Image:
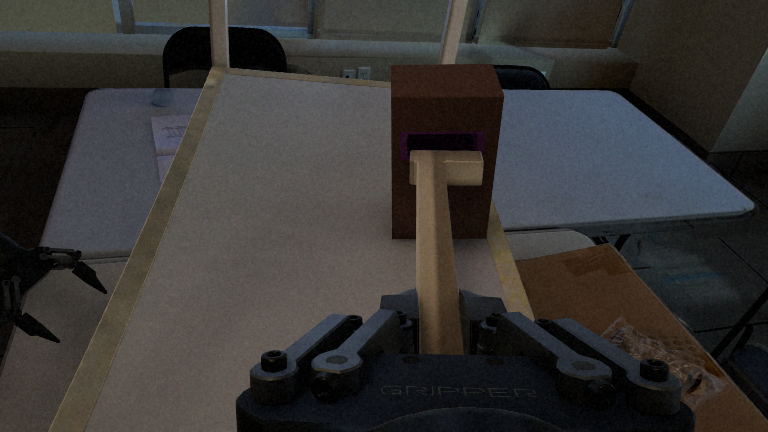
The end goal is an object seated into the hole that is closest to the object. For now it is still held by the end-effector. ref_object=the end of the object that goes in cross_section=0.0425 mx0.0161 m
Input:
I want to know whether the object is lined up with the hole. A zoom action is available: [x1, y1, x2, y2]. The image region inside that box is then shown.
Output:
[190, 60, 560, 430]
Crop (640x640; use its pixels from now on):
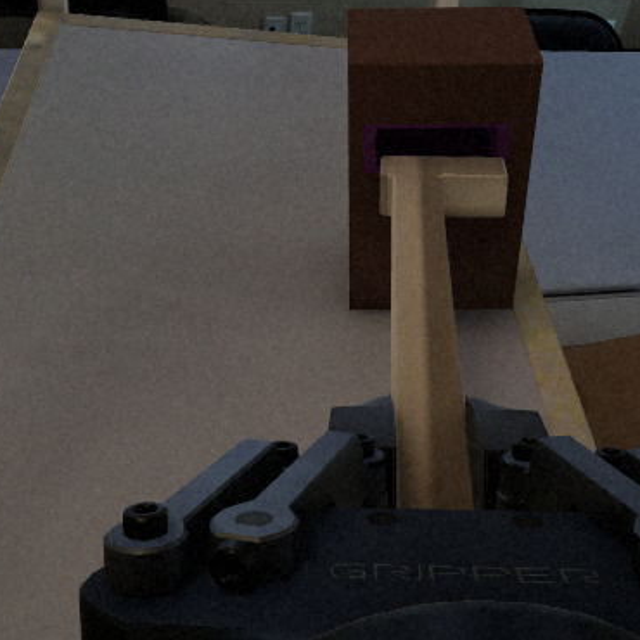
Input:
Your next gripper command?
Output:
Swing the object's rear end 7.4° away from the viewer, pivoting on its leading end. Move the object 3.4 mm toward the viewer. Then slide it straight in.
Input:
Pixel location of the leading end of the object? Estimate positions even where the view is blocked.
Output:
(441, 176)
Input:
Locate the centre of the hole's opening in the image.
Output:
(436, 148)
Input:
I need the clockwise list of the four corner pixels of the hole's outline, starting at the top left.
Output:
(376, 128), (498, 127), (494, 168), (375, 169)
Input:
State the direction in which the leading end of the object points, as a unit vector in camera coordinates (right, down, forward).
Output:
[0.05, -0.51, 0.86]
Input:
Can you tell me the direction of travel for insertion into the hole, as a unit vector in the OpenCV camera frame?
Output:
[0.01, -0.61, 0.79]
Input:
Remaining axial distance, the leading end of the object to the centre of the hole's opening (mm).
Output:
13.4 mm
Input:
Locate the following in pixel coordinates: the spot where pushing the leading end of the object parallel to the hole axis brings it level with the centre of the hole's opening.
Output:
(438, 156)
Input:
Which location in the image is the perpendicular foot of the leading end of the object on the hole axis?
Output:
(439, 168)
